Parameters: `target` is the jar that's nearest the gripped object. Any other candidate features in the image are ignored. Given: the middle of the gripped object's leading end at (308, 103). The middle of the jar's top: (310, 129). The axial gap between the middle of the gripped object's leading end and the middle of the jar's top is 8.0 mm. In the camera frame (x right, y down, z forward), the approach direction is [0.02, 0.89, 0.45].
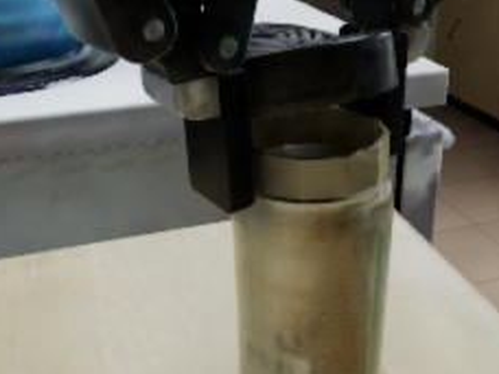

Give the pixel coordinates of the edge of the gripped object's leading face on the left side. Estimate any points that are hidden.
(220, 118)
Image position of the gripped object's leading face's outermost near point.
(304, 116)
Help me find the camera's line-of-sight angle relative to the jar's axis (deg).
70
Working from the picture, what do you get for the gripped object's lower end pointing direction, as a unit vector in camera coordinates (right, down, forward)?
[0.18, 0.95, 0.26]
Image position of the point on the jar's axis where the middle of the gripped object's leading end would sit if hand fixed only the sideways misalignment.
(311, 102)
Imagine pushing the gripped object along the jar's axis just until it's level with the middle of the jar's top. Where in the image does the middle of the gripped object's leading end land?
(308, 131)
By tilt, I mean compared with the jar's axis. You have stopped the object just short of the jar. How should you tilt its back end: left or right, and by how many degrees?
Right, 10°
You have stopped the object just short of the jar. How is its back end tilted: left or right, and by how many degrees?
Left, 10°
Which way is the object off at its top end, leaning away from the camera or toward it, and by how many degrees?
Away from the camera, 11°
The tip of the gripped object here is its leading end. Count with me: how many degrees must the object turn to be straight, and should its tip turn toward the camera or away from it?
11 degrees, away from the camera.
